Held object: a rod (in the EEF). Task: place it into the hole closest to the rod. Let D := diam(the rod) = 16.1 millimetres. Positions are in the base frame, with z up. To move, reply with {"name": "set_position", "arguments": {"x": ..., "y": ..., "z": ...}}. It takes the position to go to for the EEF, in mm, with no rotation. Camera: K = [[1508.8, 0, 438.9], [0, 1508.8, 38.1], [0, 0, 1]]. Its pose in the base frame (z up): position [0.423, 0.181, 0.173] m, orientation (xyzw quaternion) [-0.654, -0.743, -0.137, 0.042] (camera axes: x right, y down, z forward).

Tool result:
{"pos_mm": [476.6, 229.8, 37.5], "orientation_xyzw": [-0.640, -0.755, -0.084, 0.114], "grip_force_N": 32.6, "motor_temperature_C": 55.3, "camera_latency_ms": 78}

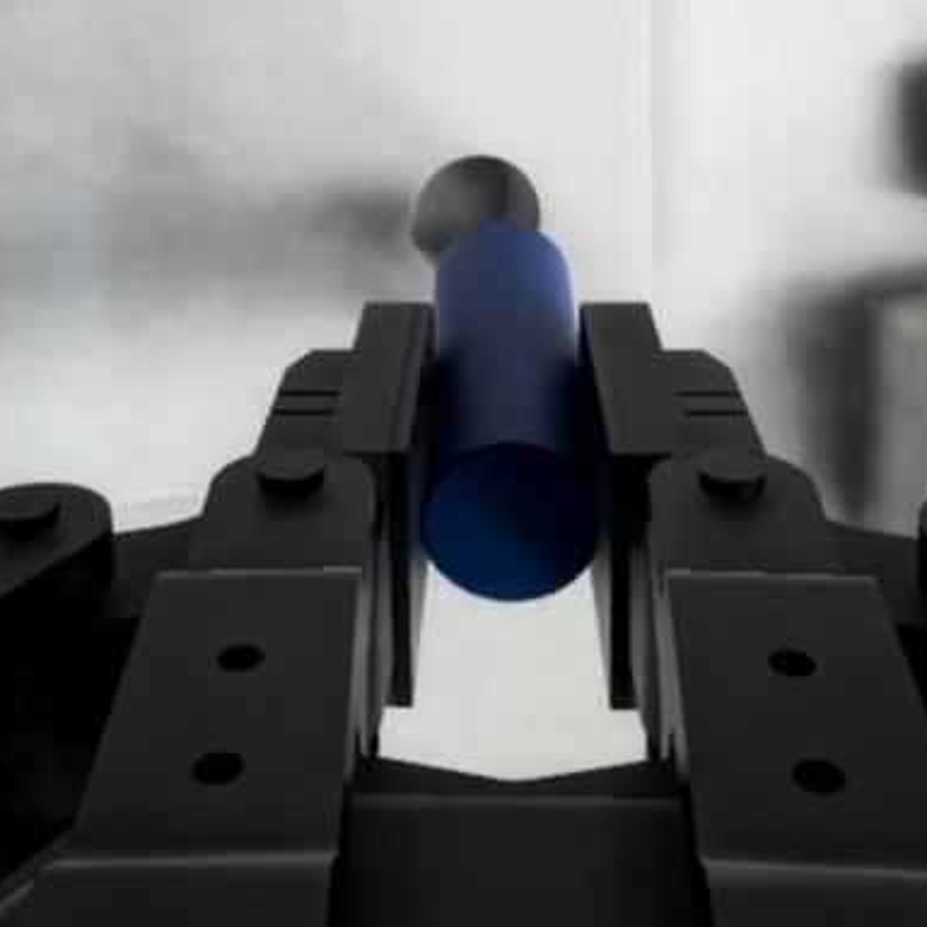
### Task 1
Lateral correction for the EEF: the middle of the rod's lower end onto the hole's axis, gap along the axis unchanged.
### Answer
{"name": "set_position", "arguments": {"x": 472.3, "y": 229.2, "z": 37.5}}
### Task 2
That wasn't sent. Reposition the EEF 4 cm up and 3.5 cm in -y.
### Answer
{"name": "set_position", "arguments": {"x": 476.6, "y": 194.8, "z": 77.5}}
